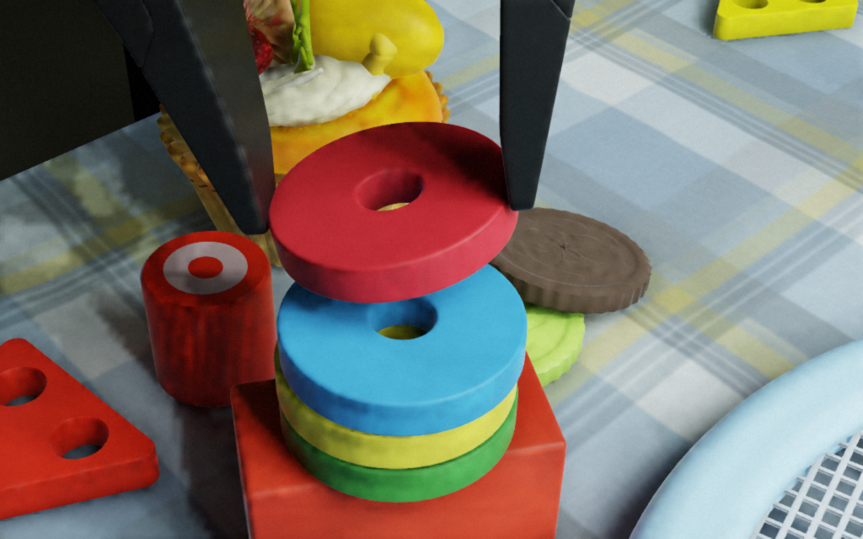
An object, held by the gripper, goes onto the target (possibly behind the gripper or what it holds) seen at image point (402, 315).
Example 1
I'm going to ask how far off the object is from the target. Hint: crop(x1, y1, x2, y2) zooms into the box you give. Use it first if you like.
crop(220, 99, 660, 539)
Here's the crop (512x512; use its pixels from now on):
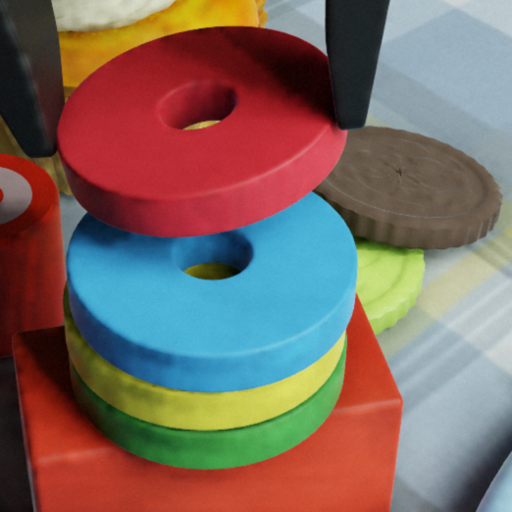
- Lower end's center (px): (206, 145)
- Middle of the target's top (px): (212, 251)
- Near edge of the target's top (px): (212, 355)
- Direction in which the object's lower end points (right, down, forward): [0.17, 0.77, 0.62]
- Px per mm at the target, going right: 6.6
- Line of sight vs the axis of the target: 49 deg
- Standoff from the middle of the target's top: 9.5 mm
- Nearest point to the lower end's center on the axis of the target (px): (212, 201)
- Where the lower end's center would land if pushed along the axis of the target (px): (206, 193)
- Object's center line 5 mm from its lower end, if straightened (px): (206, 119)
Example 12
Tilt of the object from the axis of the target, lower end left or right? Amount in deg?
Right, 11 deg
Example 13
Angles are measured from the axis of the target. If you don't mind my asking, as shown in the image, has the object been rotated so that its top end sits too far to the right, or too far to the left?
Its top end sits 11° too far to the left.
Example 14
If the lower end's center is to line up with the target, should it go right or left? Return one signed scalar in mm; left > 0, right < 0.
-0.9
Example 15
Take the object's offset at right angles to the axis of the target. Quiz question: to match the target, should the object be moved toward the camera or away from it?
Toward it
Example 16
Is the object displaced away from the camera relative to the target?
Yes
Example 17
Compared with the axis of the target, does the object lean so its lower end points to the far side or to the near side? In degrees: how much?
0 deg
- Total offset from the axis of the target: 13.9 mm
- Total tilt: 11 deg
